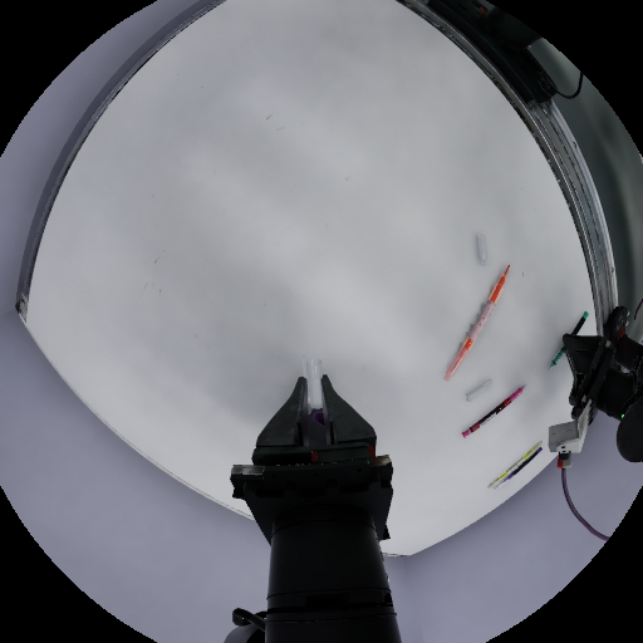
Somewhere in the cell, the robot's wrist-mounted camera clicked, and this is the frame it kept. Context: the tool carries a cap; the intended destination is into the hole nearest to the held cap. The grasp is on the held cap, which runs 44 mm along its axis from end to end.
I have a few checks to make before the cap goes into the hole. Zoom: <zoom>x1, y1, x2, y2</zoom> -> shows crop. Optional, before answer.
<zoom>250, 330, 380, 460</zoom>
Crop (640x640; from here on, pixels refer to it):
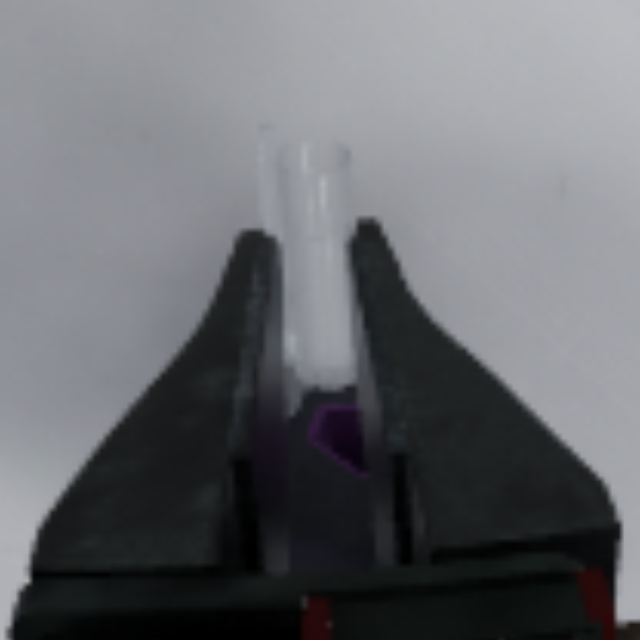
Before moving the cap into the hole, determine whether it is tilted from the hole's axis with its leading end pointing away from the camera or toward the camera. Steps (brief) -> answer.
If it were straight, the cap would be seen about 38° from end-on
It's seen about 53° from end-on
Its tail end leans 53 - 38 = 15° away from the camera, so its leading end points toward the camera
Final answer: Toward
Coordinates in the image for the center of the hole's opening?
[368, 436]
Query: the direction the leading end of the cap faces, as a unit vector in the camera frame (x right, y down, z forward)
[0.06, 0.95, 0.31]
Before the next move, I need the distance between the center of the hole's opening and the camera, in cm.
22.0 cm
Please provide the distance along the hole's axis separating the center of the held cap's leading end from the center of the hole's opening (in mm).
18.6 mm
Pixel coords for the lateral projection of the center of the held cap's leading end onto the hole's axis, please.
[366, 373]
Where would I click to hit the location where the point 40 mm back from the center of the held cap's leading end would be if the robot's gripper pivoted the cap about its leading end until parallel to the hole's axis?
[306, 195]
